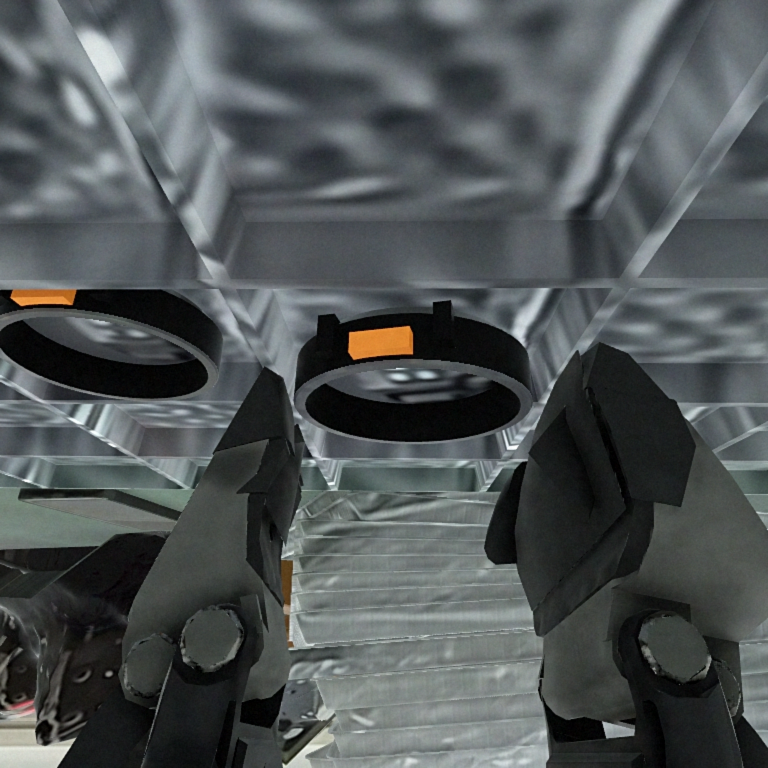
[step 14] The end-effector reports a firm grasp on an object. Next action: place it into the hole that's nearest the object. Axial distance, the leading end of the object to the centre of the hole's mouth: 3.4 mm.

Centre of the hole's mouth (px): (417, 356)
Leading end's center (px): (411, 357)
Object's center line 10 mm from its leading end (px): (411, 402)
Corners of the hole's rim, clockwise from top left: (234, 288), (613, 286), (538, 402), (292, 401)
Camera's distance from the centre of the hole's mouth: 12.0 cm
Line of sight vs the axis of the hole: 64 degrees
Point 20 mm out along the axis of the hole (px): (418, 443)
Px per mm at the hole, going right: 4.5
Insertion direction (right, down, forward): [0.01, -0.92, 0.39]
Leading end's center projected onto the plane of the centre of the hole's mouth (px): (411, 342)
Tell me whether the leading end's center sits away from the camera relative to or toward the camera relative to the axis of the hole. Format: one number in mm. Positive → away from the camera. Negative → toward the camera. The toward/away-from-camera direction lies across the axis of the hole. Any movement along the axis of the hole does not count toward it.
-7
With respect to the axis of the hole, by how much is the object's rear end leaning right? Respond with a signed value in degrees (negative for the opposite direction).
0
